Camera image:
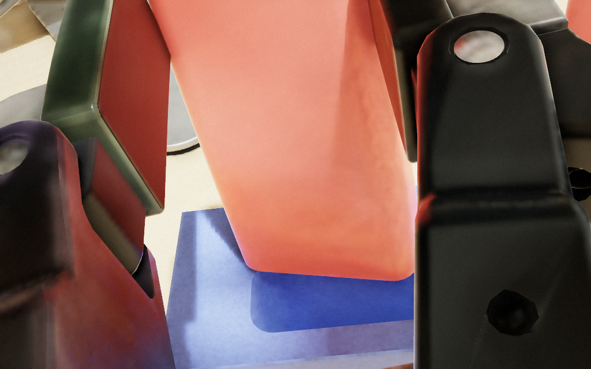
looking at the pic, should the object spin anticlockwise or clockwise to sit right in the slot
anticlockwise
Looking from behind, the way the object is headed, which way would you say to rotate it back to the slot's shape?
Counterclockwise.
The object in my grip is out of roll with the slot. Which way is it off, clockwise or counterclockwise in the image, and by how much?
Clockwise, by 14.6°.
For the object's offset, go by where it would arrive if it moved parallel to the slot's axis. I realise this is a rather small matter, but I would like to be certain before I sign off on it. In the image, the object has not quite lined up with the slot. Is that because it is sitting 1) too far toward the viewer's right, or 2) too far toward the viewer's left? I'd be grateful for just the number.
2
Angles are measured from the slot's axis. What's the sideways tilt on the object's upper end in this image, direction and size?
Left, 3.8°
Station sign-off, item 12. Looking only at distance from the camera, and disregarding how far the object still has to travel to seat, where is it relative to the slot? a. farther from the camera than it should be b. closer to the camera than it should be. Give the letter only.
a
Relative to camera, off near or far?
Far
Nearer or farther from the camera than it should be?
farther
